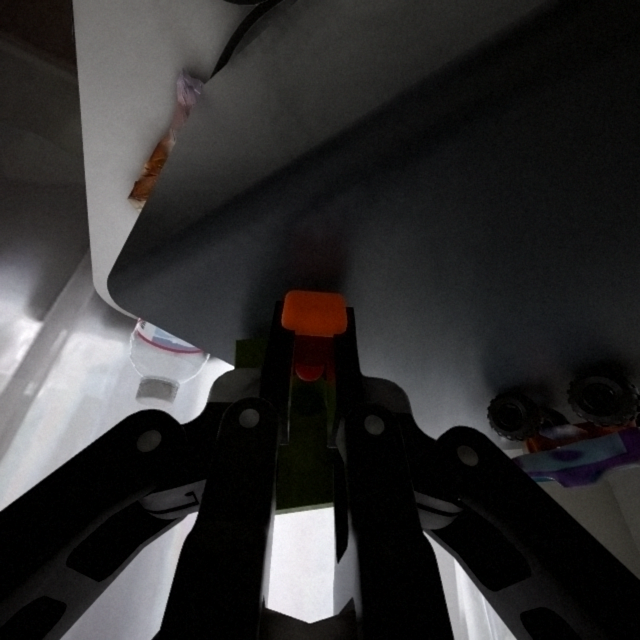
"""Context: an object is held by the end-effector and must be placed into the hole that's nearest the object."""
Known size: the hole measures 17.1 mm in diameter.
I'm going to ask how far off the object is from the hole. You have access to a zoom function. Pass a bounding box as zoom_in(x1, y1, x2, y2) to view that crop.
zoom_in(230, 280, 400, 450)
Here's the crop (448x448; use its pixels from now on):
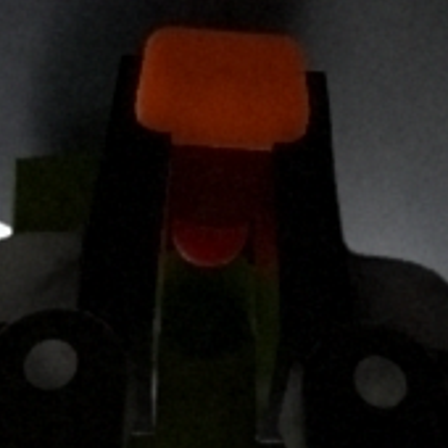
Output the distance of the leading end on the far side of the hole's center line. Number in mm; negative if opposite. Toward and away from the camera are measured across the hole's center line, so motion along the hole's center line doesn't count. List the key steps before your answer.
Leading end at (207, 255), hole at (204, 297)
Gap along the axis ≈ 8.2 mm
Pushed straight in, it lands at (204, 278)
Its miss has a component of 19.7 px away from the camera
Scale that way ≈ 6.78 px/mm
Offset = 19.7 / 6.78 = 2.9 mm
=> 2.9
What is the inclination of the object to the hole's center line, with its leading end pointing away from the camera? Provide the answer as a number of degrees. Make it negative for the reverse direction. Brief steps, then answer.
If it were straight, the object would be seen about 23° from end-on
It's seen about 45° from end-on
Its rear end leans 45 - 23 = 22° away from the camera, so its leading end points towards the camera
=> -22
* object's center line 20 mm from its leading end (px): (218, 136)
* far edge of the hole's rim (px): (210, 241)
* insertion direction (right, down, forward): [-0.07, 0.55, 0.83]
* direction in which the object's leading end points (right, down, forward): [-0.09, 0.82, 0.57]
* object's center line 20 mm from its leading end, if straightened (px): (214, 185)
